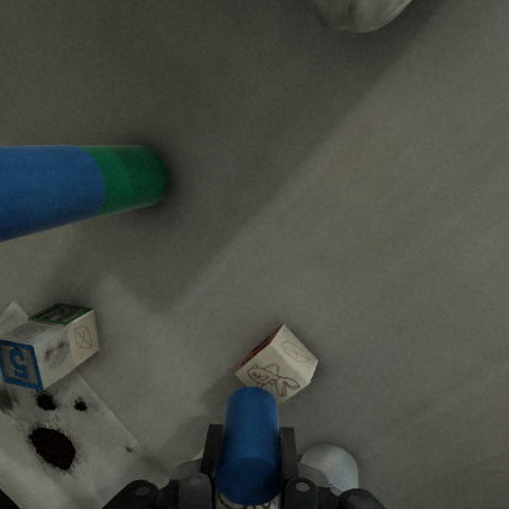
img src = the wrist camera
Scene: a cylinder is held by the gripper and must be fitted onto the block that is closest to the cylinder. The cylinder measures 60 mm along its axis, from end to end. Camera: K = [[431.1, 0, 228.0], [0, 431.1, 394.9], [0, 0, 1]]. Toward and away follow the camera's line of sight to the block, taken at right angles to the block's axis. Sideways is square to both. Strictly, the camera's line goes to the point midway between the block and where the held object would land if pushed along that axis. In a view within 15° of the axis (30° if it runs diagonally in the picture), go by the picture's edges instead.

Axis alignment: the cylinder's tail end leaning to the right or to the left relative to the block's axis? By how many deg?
14° right
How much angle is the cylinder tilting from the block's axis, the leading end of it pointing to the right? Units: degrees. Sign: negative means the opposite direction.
-14
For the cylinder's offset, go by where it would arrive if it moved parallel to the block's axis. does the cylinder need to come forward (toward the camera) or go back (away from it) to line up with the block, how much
forward, 18.6 mm
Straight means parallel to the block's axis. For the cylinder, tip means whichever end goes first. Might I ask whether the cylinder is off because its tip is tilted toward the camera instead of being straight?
No
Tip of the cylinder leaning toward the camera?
No
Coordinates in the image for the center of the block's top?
[270, 378]
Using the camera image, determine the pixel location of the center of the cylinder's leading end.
[251, 408]
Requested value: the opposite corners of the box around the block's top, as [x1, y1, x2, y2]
[233, 342, 309, 412]
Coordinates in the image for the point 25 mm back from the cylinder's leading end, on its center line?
[250, 435]
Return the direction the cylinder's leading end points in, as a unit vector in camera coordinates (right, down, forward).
[0.06, -0.51, 0.86]
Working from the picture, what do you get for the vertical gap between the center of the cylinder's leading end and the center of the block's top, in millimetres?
7.0
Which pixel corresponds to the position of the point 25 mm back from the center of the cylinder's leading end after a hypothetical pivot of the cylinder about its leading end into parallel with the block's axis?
[237, 433]
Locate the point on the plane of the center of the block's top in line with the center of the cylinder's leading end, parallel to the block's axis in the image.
[255, 402]
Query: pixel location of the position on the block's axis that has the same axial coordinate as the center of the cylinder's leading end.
[266, 384]
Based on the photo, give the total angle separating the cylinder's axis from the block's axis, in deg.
16
